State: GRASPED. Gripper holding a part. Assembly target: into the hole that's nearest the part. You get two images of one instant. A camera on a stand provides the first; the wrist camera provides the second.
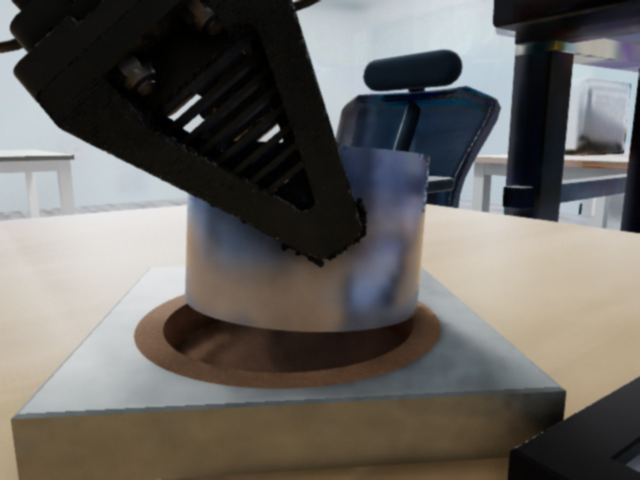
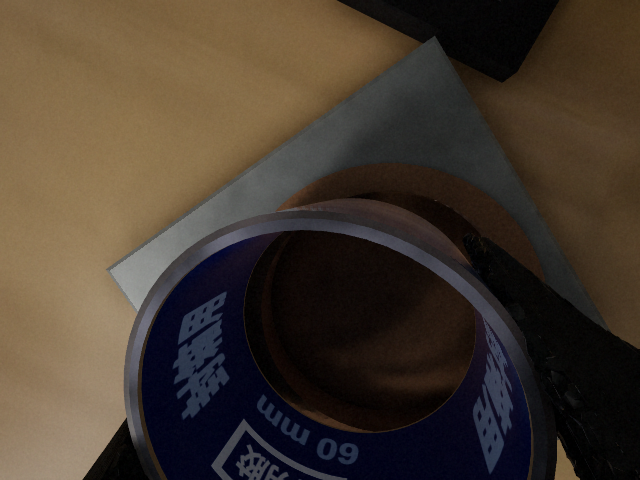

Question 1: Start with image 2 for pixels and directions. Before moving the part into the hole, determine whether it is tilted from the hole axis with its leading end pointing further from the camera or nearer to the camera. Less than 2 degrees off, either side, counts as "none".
none

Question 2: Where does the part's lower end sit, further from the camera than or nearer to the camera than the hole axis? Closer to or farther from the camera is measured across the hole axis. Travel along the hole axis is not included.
Further

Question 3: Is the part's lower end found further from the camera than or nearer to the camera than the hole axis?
Further

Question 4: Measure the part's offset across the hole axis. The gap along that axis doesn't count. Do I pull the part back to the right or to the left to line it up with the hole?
right

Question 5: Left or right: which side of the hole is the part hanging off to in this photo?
left

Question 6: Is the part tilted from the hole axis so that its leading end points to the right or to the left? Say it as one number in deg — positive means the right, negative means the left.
5.4

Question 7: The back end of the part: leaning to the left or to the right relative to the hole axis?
Left
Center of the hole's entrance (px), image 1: [290, 317]
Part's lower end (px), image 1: [302, 297]
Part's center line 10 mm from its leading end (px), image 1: [303, 270]
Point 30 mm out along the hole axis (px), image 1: [288, 232]
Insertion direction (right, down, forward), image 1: [0.00, 0.98, 0.20]
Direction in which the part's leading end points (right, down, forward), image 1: [-0.06, 0.99, 0.12]
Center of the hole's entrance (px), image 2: [384, 319]
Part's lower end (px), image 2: [351, 325]
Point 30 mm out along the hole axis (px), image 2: [388, 363]
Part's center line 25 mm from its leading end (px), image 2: [337, 360]
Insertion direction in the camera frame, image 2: [0.14, -0.17, 0.98]
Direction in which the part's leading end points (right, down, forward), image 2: [0.23, -0.15, 0.96]
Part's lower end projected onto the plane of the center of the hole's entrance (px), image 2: [352, 320]
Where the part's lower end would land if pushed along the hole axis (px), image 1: [302, 307]

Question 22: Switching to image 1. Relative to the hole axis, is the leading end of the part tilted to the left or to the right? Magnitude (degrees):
3.5 degrees left
